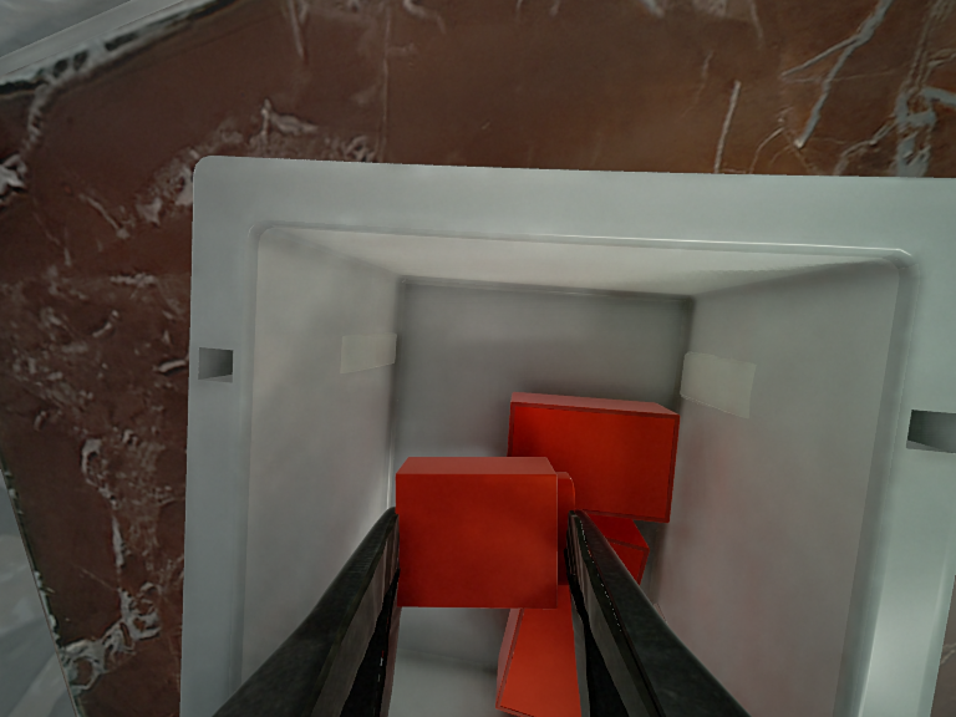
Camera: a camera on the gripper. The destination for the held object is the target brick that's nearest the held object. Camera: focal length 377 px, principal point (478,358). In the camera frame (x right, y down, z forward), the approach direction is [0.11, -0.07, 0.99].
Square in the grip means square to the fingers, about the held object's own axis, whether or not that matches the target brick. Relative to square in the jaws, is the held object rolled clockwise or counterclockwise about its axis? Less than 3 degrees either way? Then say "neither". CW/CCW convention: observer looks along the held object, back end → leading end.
neither

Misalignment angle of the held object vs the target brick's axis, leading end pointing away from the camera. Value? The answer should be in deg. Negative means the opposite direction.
+3

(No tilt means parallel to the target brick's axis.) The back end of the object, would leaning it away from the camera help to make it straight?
Yes

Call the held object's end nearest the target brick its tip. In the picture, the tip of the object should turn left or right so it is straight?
right

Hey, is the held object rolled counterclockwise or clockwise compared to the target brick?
counterclockwise

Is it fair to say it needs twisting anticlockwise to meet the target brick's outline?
No

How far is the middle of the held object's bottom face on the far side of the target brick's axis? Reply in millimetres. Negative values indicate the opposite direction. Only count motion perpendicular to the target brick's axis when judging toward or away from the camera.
+9

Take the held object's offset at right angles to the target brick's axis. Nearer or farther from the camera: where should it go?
nearer

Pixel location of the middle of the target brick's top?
(589,461)

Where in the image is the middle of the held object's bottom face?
(477,513)

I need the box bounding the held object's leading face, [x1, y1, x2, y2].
[408, 455, 547, 571]

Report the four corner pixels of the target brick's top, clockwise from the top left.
(509,400), (681,414), (670,524), (503,506)

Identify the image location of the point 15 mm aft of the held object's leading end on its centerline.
(476,540)

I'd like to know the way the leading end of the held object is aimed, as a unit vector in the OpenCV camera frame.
[0.03, -0.01, 1.00]

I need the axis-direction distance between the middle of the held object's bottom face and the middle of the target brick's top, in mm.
10 mm

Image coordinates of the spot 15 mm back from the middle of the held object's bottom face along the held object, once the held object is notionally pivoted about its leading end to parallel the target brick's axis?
(470,543)

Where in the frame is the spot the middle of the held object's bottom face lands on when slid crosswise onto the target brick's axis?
(596,474)

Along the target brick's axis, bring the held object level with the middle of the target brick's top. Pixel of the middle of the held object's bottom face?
(481,497)
